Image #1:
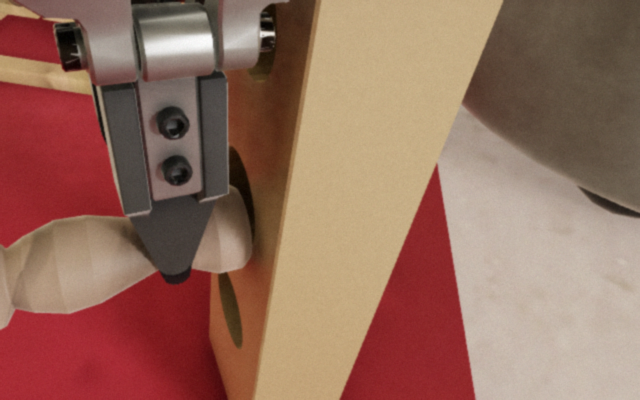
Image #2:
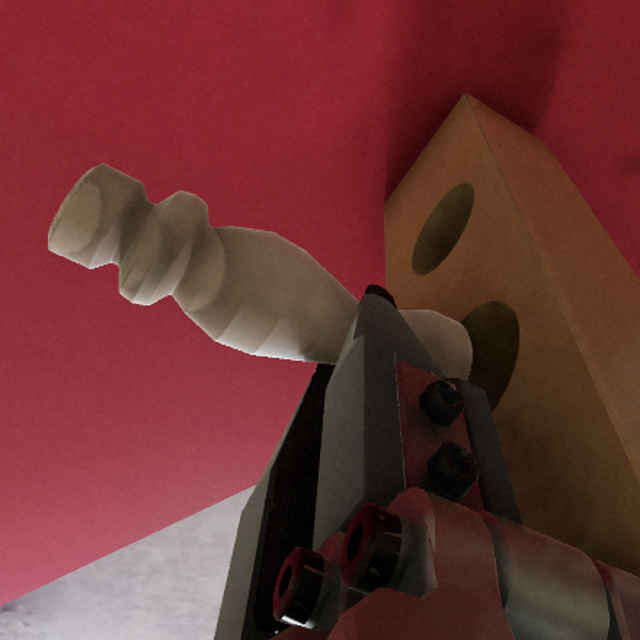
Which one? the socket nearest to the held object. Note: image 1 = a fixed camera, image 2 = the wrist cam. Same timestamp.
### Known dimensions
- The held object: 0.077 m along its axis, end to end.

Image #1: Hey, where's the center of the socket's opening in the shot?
(238, 196)
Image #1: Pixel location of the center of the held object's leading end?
(241, 223)
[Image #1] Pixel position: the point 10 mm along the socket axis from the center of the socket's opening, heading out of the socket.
(201, 203)
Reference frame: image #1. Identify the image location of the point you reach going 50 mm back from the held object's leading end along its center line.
(31, 262)
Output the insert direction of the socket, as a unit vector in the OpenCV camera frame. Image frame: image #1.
[0.91, -0.16, 0.38]
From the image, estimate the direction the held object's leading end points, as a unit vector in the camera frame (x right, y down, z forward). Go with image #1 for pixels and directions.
[0.92, -0.17, 0.36]
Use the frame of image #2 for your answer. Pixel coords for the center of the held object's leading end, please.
(442, 379)
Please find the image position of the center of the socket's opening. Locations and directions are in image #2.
(469, 367)
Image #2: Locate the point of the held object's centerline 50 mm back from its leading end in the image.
(217, 265)
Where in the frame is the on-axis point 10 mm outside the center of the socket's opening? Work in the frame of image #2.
(427, 347)
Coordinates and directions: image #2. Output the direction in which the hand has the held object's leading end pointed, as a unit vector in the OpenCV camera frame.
[0.84, 0.49, 0.25]
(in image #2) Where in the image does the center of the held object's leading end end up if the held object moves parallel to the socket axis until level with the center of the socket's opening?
(446, 381)
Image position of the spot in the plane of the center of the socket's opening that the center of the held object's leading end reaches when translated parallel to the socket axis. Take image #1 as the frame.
(245, 222)
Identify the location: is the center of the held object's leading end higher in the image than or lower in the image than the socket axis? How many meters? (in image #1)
Lower, 0.007 m
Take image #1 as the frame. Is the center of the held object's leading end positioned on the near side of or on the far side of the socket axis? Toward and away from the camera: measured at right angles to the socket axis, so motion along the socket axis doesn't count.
Near side
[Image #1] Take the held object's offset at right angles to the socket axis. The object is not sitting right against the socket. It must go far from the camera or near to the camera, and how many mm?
Far from the camera, by 3 mm.
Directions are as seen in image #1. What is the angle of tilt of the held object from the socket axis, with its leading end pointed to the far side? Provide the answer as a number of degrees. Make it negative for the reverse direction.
-1
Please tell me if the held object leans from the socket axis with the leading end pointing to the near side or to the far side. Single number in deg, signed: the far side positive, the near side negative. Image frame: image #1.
-1
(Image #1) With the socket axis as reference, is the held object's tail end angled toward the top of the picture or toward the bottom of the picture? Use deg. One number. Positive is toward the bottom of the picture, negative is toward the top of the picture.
0
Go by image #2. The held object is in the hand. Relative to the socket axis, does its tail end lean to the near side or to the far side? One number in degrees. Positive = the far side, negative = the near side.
0
